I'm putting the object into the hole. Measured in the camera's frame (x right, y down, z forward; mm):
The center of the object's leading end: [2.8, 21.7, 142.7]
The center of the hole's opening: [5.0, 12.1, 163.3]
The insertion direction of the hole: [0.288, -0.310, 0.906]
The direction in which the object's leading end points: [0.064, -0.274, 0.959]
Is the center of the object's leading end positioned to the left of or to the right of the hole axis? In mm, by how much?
right, 4.4 mm

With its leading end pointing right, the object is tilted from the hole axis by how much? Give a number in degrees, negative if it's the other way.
-13

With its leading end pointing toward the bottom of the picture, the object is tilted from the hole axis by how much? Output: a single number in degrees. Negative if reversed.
3

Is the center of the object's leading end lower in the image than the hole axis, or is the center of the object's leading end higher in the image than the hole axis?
lower
